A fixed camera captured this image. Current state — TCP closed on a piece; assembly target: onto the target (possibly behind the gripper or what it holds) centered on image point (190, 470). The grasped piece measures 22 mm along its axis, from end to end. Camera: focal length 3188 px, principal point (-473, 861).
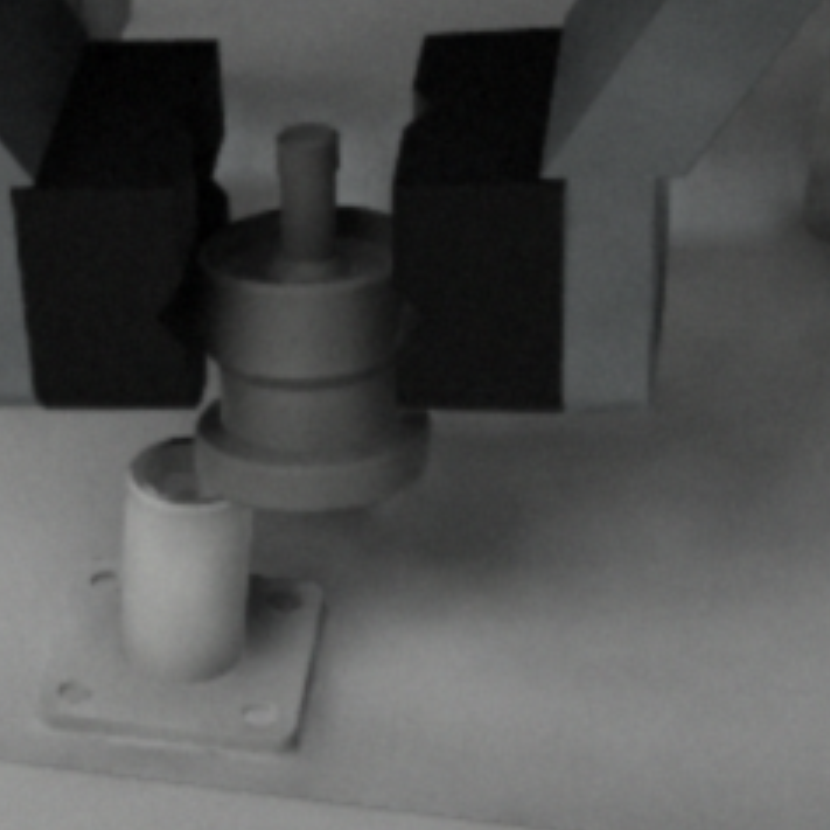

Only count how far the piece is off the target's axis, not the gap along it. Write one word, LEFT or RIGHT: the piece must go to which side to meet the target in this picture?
LEFT

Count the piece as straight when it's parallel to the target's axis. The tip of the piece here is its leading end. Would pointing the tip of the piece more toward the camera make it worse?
Yes

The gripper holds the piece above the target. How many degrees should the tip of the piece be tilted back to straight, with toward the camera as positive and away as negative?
-10°

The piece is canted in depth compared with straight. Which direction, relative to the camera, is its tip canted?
Toward the camera

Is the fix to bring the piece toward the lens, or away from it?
Away from the lens, 4.3 mm.

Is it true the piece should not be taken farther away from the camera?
No

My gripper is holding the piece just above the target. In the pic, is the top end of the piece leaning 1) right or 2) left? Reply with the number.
2

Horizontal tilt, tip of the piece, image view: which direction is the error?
Right

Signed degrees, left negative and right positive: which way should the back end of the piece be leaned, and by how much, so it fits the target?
+5°
